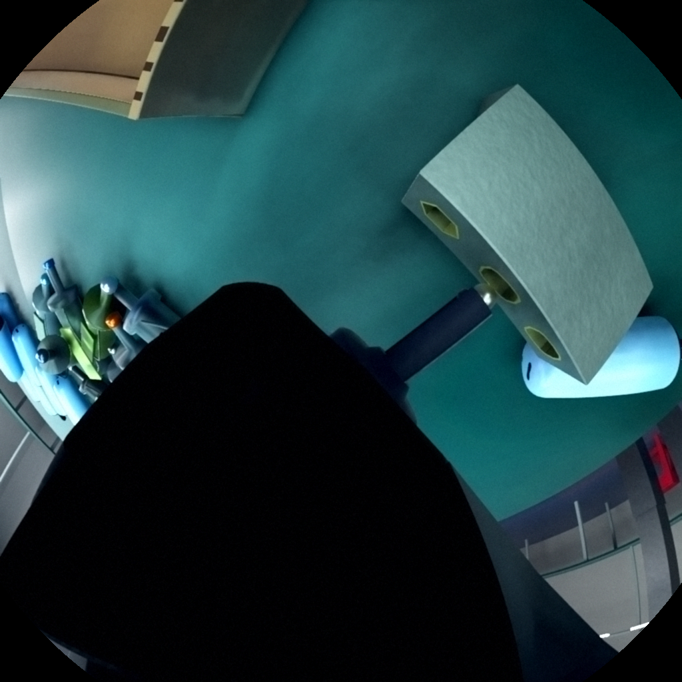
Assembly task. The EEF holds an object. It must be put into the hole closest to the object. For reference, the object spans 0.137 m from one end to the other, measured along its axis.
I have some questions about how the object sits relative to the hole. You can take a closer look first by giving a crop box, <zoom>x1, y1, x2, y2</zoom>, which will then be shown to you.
<zoom>400, 220, 560, 380</zoom>
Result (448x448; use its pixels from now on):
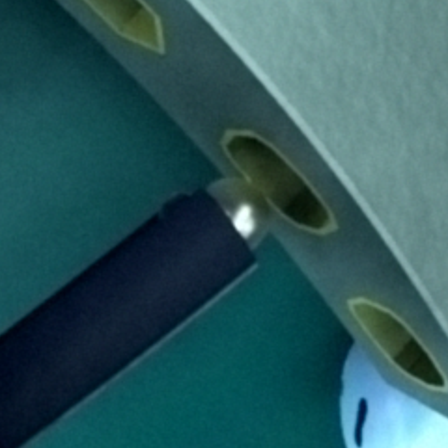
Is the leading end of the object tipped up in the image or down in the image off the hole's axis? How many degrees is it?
down, 7.5°
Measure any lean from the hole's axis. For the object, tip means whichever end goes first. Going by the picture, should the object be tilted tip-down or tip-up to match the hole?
tip-up
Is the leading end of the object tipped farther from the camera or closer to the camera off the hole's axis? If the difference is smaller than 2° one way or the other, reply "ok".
farther
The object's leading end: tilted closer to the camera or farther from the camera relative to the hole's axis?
farther
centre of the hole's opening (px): (277, 182)
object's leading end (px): (260, 193)
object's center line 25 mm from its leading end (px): (65, 348)
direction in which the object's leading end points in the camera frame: [0.77, -0.61, -0.20]
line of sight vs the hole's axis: 73.1°
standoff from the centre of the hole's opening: 2.1 mm
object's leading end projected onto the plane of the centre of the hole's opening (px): (273, 178)
